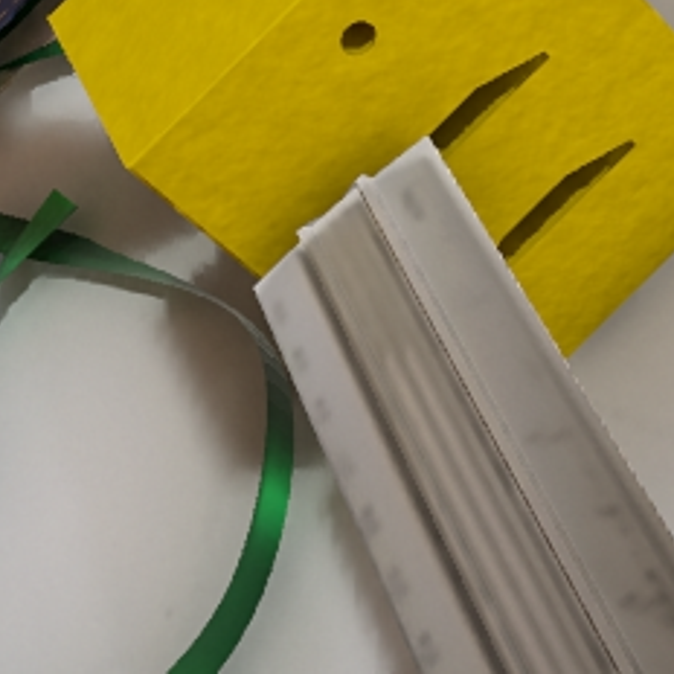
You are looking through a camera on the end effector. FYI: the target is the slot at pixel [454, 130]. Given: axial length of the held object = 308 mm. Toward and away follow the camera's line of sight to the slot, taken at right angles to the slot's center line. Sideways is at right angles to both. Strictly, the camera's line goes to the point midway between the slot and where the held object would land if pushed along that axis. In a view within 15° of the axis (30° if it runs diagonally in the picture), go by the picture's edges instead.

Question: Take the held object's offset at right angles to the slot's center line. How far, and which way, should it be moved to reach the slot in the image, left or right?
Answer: 19.5 mm right
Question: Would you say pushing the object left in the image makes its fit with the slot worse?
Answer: Yes
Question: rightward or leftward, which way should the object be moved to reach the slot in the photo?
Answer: rightward
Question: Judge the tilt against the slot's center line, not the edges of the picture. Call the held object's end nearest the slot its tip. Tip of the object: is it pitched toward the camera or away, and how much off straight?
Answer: Toward, 2°
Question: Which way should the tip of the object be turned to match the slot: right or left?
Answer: Left
